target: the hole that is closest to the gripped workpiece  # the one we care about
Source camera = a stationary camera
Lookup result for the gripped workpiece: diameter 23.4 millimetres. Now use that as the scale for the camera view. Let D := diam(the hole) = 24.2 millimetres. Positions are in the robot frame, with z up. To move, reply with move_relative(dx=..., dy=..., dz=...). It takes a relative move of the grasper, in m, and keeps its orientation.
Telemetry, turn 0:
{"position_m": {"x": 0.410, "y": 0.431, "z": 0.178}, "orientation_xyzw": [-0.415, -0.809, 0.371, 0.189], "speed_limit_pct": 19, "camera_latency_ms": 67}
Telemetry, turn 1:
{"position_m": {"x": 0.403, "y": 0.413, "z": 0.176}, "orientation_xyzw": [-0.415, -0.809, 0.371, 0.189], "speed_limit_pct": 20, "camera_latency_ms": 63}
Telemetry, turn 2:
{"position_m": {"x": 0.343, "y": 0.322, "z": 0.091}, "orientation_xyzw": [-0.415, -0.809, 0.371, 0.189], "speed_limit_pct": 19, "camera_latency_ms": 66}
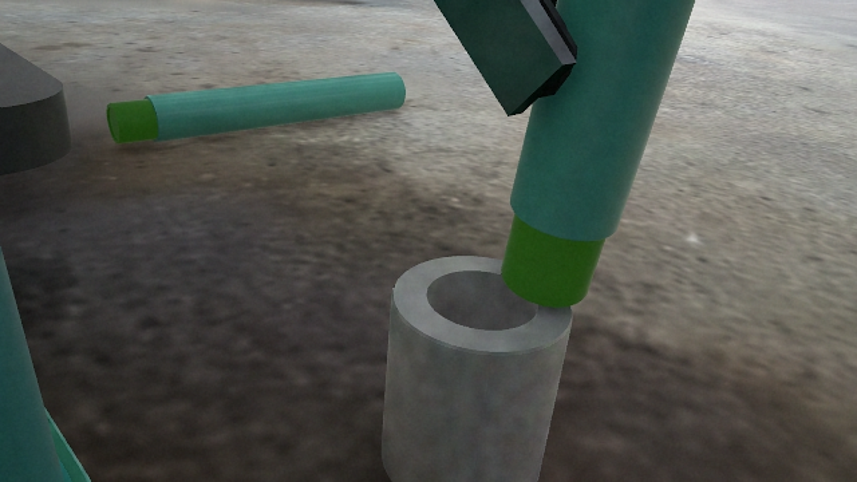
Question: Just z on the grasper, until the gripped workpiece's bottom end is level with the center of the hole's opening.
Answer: move_relative(dx=0.000, dy=0.000, dz=-0.001)
